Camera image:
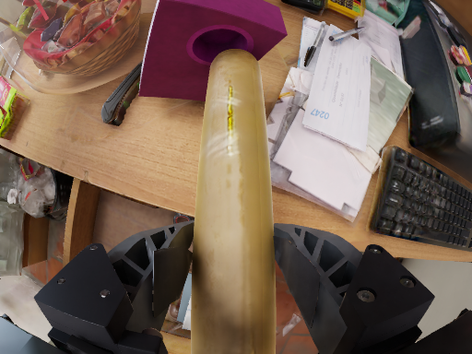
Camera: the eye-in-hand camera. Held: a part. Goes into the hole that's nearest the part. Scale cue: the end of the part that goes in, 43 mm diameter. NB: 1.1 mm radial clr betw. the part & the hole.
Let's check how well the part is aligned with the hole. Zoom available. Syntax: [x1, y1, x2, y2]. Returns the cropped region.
[70, 0, 350, 280]
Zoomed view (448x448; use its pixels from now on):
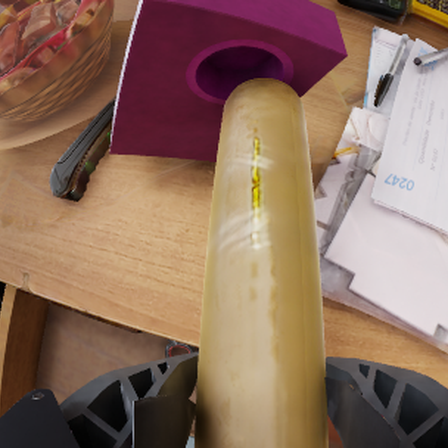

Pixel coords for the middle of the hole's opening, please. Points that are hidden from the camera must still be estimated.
(240,76)

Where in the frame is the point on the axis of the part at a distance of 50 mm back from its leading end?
(263,173)

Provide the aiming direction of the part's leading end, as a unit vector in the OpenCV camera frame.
[0.00, -0.92, 0.40]

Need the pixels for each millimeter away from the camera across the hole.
1.2

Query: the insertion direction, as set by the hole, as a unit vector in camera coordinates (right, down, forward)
[-0.08, -0.99, 0.08]

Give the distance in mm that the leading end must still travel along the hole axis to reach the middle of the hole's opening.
9 mm

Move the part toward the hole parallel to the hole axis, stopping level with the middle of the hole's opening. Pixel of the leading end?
(262,95)

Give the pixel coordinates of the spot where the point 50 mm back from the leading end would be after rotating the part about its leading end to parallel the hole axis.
(272,191)

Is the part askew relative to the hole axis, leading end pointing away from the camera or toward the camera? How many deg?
away, 19.2°

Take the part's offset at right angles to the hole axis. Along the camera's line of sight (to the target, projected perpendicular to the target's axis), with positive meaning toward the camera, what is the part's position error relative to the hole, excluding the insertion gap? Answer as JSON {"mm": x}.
{"mm": -19}

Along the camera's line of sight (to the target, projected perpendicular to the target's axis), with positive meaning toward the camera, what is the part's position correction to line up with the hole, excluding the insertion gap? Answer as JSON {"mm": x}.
{"mm": 19}

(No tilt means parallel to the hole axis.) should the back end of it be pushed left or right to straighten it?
right

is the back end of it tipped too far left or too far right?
left
